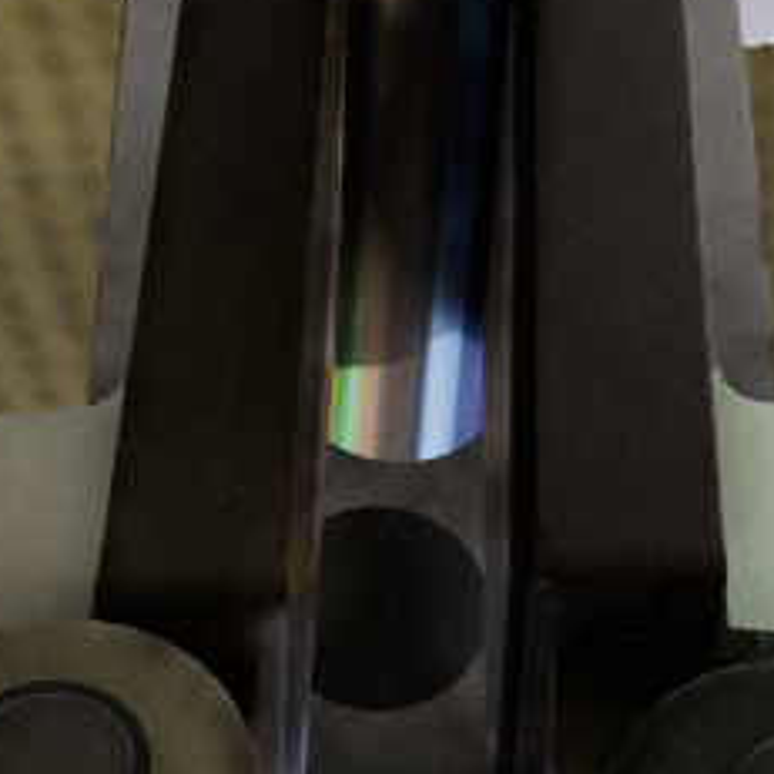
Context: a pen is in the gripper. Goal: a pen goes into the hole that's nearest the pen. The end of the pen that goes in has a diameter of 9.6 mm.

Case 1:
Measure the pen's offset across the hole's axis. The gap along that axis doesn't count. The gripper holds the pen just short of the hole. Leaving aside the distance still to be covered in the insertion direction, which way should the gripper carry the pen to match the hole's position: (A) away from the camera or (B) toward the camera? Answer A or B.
B
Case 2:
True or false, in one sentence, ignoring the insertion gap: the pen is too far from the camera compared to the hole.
True, it is too far from the camera.
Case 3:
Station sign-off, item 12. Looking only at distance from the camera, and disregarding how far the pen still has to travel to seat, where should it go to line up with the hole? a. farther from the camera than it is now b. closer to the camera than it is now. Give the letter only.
b
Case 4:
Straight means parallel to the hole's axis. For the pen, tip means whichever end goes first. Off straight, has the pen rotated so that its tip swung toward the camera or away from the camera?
Toward the camera
